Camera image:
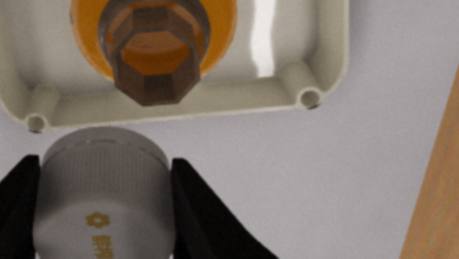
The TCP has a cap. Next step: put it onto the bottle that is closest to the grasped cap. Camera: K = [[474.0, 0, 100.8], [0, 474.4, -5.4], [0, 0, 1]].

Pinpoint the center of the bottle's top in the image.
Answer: (155, 67)

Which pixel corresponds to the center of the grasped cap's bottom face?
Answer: (105, 171)

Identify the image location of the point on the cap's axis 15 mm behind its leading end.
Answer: (103, 229)

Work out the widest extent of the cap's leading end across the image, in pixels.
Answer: 129 px

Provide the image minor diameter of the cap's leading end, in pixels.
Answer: 86 px

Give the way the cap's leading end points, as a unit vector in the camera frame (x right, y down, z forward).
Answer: [0.03, -0.52, 0.86]

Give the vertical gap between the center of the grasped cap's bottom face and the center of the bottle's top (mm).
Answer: 24 mm

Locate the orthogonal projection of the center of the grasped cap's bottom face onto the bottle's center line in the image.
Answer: (158, 115)

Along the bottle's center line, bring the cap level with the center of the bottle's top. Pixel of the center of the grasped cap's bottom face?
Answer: (111, 116)

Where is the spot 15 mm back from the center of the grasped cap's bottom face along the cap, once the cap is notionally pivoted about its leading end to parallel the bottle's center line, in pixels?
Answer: (100, 218)

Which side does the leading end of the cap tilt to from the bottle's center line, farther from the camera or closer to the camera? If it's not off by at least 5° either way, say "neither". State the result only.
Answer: Closer

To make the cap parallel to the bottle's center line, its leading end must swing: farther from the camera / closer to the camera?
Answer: Farther

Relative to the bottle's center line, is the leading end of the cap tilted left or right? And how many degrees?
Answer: Left, 3°

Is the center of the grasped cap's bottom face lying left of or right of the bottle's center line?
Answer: Left

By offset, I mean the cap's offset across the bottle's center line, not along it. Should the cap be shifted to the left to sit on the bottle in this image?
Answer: No

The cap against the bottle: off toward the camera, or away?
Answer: away

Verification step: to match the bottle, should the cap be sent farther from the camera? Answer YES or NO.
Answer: NO

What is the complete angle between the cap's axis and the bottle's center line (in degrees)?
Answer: 13°
